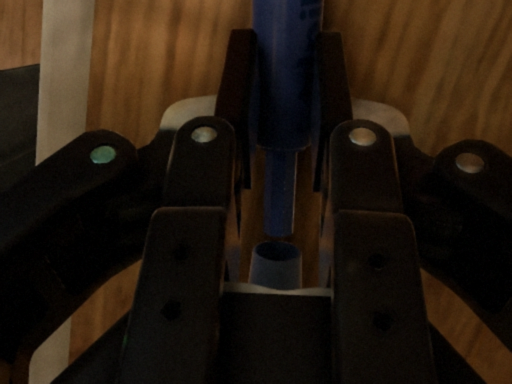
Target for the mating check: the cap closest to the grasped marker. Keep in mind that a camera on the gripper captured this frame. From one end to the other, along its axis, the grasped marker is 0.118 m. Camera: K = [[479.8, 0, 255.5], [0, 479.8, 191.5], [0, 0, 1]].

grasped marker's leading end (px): (278, 230)
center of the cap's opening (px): (277, 250)
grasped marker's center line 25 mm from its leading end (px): (281, 147)
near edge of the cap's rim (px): (276, 261)
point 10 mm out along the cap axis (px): (279, 220)
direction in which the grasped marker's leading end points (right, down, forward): [-0.02, 0.94, 0.33]
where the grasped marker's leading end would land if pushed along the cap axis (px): (276, 253)
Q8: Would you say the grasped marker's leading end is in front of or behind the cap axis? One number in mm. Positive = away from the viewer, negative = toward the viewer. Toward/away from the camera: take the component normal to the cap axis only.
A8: -2
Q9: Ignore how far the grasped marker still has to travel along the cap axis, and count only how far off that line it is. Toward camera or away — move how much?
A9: 2 mm away from the camera.
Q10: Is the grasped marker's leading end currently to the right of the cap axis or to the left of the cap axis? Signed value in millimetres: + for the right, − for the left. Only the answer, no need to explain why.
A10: 0
